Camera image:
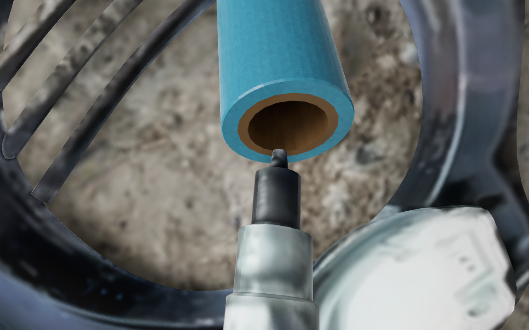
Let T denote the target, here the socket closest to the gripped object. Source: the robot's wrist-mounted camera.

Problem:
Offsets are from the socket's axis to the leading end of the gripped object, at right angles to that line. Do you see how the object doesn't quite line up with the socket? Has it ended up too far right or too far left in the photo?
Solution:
It's ended up too far left.

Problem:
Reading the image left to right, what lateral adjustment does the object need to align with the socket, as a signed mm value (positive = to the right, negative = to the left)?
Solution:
+3.2 mm

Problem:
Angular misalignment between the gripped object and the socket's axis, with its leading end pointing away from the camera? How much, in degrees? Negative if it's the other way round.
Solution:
-5

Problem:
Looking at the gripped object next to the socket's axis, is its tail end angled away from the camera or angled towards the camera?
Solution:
away

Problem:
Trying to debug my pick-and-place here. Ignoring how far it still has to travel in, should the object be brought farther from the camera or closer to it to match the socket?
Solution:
Closer

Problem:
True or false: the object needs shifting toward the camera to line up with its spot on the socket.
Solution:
True

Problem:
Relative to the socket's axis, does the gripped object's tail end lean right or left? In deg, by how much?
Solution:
9° left

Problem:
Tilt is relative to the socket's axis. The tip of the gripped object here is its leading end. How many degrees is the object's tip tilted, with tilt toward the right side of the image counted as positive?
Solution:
9°

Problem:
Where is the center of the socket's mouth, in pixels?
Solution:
(287, 128)

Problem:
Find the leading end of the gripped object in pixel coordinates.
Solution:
(279, 151)

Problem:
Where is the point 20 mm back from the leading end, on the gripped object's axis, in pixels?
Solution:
(276, 221)

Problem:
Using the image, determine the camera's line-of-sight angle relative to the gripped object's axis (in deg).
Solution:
62

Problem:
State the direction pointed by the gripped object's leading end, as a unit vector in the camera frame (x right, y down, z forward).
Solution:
[0.06, -0.90, 0.43]

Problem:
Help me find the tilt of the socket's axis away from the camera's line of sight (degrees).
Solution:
53

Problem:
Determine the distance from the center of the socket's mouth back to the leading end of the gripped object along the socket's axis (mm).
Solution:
5.5

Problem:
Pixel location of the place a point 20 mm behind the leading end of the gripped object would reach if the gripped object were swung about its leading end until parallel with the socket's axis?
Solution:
(289, 218)

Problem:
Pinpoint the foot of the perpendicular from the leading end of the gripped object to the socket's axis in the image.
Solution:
(290, 144)

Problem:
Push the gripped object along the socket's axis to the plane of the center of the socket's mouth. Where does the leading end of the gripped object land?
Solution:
(277, 136)
